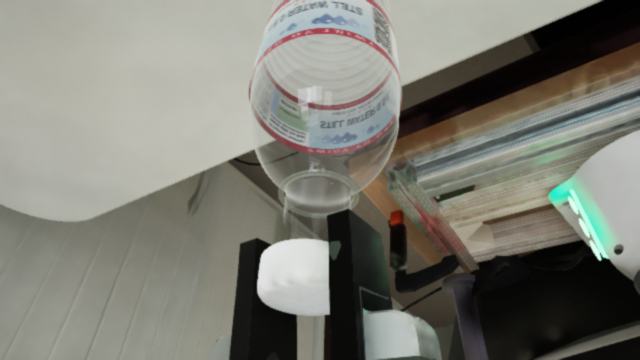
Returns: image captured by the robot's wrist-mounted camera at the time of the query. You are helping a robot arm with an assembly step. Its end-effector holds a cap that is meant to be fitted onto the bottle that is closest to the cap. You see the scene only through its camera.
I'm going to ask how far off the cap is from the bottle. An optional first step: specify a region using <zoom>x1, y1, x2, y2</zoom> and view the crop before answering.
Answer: <zoom>230, 170, 410, 350</zoom>
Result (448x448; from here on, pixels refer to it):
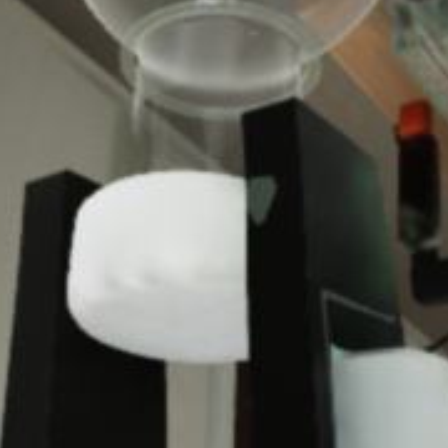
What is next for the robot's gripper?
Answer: Move the cap 2.0 mm to the right and 1.8 mm further from the camera. Then guide it straight on.
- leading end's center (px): (195, 229)
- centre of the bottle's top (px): (217, 130)
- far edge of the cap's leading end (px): (193, 278)
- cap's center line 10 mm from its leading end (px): (189, 310)
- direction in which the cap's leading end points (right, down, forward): [0.05, -0.77, 0.63]
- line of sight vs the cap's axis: 64°
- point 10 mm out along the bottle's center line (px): (214, 198)
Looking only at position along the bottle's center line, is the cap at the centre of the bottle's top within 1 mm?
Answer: no
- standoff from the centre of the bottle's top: 15.1 mm
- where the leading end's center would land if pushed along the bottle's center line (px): (202, 121)
